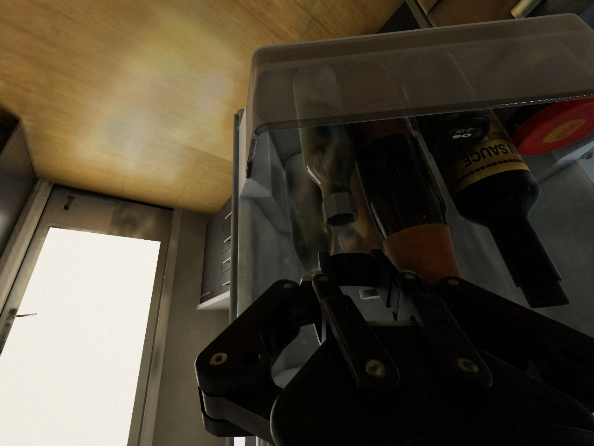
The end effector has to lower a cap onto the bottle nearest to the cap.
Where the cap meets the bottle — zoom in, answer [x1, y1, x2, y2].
[290, 210, 410, 330]
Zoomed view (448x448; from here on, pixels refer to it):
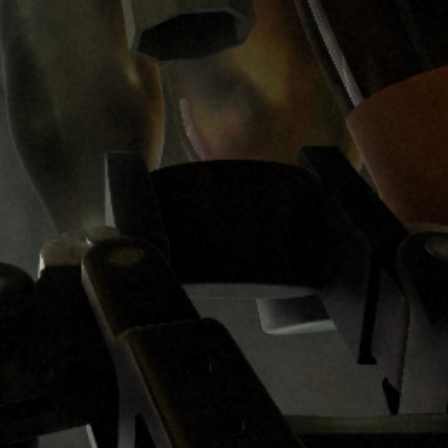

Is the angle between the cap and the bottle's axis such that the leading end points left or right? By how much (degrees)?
9 degrees right

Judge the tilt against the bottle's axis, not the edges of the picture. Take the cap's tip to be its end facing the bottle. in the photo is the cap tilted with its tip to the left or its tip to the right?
right

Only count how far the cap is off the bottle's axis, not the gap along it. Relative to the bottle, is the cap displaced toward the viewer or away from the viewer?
Toward the viewer

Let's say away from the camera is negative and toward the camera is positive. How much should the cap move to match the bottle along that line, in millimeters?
-4 mm

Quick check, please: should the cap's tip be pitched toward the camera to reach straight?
No

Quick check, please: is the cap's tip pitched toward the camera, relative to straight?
Yes

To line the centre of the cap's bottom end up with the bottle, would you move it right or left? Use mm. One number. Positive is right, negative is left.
-2

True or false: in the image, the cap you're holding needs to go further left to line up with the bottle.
True
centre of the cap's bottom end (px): x=228, y=177
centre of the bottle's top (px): x=191, y=38
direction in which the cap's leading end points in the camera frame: [0.03, -0.94, 0.34]
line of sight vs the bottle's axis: 66 degrees
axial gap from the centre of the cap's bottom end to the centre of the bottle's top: 30 mm
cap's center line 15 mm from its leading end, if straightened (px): x=245, y=260
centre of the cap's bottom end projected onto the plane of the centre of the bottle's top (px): x=197, y=29
